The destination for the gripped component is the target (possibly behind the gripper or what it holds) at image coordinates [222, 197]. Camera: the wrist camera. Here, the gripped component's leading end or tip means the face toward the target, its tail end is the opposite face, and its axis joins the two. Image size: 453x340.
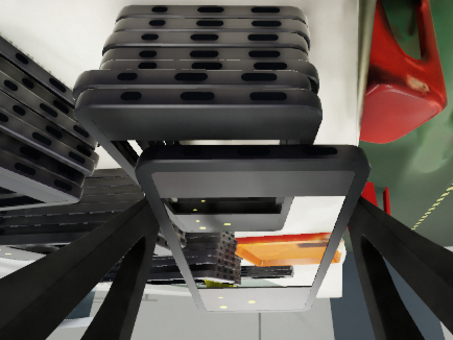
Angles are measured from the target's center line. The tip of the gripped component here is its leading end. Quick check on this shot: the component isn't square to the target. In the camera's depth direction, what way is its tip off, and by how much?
Away from the camera, 14°
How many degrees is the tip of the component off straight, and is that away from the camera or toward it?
14°, away from the camera
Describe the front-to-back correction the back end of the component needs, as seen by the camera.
Leaning away from the camera
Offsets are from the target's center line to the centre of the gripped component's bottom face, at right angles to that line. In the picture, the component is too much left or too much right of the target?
Too much right
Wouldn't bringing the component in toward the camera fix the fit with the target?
Yes
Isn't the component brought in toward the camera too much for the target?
No
